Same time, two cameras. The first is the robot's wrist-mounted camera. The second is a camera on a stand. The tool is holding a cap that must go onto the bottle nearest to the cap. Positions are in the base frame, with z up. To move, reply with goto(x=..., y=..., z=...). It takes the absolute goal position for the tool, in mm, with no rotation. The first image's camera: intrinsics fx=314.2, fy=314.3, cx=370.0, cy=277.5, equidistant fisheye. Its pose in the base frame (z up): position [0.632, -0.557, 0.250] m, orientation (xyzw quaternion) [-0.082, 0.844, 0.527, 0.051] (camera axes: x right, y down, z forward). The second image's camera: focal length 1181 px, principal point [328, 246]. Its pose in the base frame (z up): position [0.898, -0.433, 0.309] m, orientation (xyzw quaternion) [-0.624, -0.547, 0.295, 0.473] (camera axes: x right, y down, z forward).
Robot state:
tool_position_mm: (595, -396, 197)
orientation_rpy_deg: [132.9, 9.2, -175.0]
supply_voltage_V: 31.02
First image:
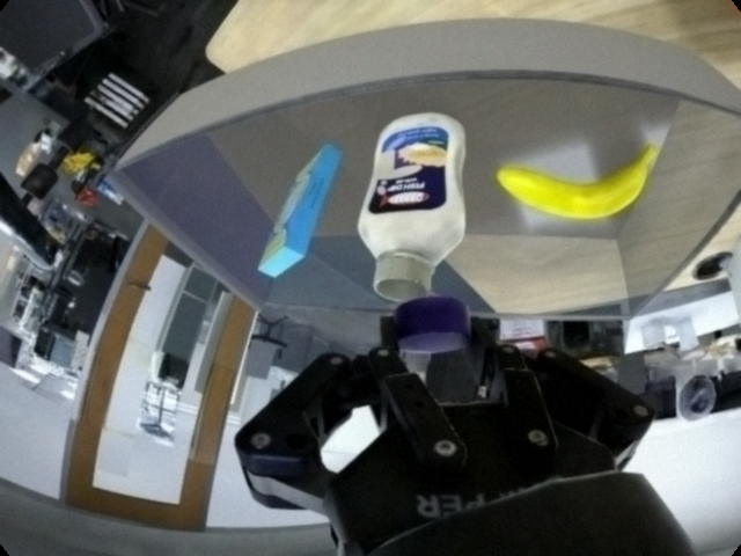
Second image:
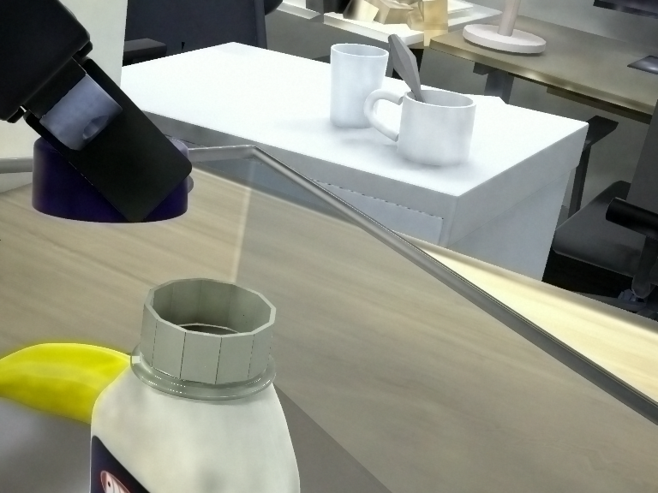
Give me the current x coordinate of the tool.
595 mm
